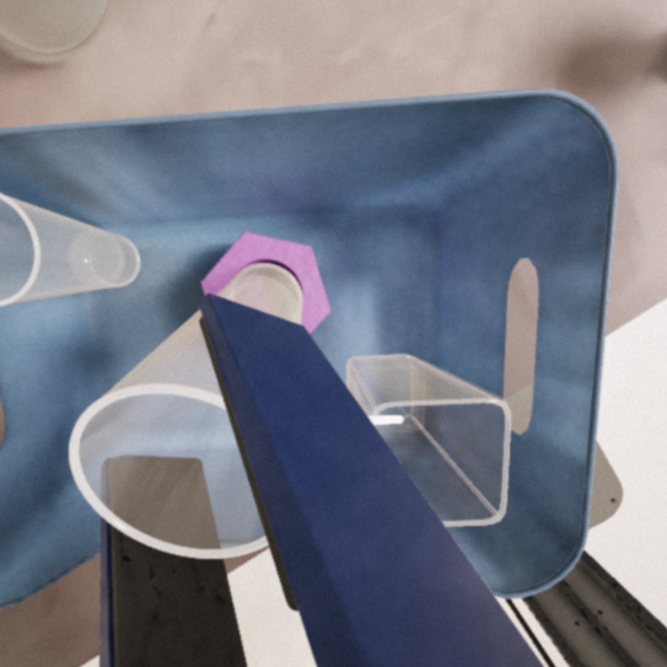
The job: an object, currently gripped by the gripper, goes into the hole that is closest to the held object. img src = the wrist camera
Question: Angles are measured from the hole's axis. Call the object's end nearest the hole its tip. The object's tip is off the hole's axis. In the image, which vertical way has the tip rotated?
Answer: Up
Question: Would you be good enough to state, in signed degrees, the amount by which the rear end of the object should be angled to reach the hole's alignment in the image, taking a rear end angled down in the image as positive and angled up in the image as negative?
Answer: -16.5°
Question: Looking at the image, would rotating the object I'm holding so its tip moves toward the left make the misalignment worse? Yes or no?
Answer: No
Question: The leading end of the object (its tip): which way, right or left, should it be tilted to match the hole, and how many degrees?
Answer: Left, 4.5°
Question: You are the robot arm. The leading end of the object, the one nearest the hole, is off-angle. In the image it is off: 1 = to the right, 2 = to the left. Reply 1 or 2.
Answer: 1
